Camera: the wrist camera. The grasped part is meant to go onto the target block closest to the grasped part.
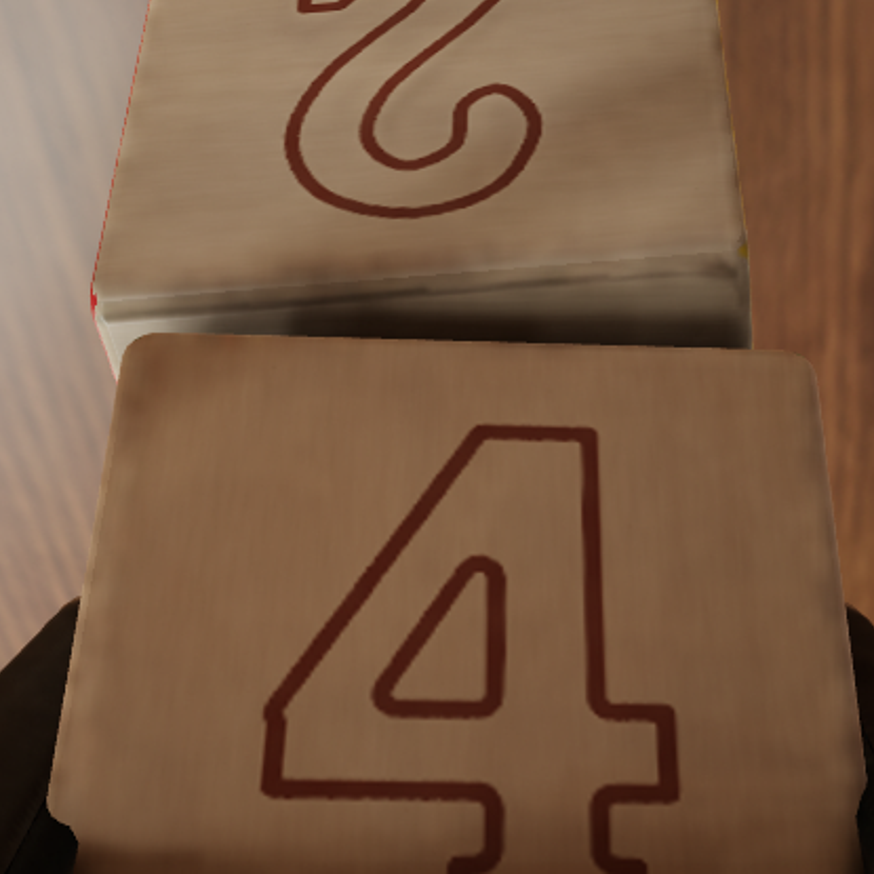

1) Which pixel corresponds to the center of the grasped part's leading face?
(462, 523)

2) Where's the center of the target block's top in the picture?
(455, 480)

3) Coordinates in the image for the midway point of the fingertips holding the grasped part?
(459, 711)

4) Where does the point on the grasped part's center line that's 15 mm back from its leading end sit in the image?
(455, 829)

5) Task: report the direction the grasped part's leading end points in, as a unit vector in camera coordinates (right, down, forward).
[-0.02, -0.71, 0.70]

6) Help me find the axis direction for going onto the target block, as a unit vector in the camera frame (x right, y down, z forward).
[-0.03, -0.66, 0.75]

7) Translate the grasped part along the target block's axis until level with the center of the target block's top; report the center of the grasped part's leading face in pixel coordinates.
(463, 461)

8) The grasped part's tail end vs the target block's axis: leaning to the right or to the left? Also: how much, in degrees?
0 deg

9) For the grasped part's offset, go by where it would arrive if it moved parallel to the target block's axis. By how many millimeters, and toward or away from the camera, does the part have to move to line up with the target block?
2 mm away from the camera.

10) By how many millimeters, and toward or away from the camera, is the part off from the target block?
2 mm toward the camera.

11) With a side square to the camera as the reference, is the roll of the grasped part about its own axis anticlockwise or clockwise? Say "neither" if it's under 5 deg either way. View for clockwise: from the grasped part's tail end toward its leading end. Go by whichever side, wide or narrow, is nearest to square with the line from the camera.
neither

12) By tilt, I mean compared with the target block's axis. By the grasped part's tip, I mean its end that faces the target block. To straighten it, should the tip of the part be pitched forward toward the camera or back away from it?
The tip should be pitched back away from the camera.

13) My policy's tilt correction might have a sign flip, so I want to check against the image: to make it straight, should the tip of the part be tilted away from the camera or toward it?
The tip should be tilted away from the camera.

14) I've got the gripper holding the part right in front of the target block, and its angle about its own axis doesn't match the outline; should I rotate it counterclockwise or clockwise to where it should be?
Rotate it 9° counterclockwise.

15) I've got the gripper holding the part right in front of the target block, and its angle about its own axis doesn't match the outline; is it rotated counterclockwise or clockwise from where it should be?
It's rotated 9° clockwise from where it should be.
